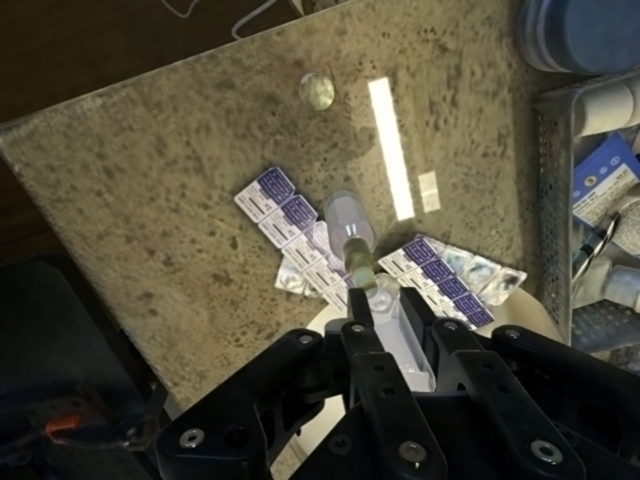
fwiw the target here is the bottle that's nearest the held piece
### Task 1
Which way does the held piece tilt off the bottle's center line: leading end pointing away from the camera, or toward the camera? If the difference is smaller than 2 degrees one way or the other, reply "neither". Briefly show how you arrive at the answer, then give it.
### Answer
Leading end at [378, 305]
30 mm back along its center line: [392, 344]
If it were straight, that would be at [391, 349]
The difference has a component of 4.5 px toward the camera
At about 1.83 px/mm, that's 4.5 / 1.83 = 2.5 mm
Its rear end leans asin(2.5 / 30) = 5° that way, so its leading end points away from the camera
Answer: Away
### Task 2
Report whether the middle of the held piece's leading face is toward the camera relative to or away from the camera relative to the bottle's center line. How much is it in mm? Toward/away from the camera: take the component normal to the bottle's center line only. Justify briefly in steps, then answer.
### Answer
Leading end at [378, 305], bottle at [367, 291]
Gap along the axis ≈ 17.4 mm
Pushed straight on, it lands at [372, 286]
Its miss has a component of 3.1 px toward the camera
Scale that way ≈ 1.55 px/mm
Offset = 3.1 / 1.55 = 2.0 mm
Answer: Toward, 2.0 mm
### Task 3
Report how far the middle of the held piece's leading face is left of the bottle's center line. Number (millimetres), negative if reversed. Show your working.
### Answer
Leading end at [378, 305], bottle at [367, 291]
Gap along the axis ≈ 17.4 mm
Pushed straight on, it lands at [372, 286]
Its miss has a component of 5.8 px right
Scale that way ≈ 1.87 px/mm
Offset = 5.8 / 1.87 = 3.1 mm
Answer: -3.1
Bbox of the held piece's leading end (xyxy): [356, 287, 399, 324]
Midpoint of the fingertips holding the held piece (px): [380, 306]
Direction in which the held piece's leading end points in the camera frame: [-0.04, -0.35, 0.94]
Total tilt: 5 degrees
